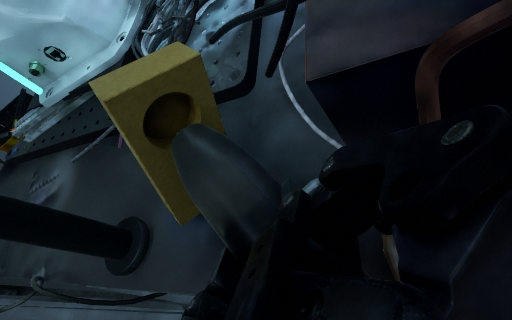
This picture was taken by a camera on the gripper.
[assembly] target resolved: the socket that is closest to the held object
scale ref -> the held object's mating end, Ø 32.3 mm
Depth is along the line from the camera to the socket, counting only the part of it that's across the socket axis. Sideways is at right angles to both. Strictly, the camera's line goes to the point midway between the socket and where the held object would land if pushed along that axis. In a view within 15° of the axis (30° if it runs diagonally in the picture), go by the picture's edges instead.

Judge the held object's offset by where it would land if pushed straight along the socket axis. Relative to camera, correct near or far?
Near

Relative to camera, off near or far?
Far

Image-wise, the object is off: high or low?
Low

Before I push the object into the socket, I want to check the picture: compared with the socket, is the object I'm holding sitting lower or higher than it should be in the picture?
lower

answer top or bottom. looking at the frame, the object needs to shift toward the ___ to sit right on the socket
top

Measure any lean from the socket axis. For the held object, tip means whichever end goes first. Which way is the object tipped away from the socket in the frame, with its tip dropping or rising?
rising

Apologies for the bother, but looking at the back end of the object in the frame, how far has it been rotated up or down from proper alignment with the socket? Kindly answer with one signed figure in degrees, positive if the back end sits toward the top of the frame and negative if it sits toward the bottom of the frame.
-4.9°

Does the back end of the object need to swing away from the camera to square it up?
No
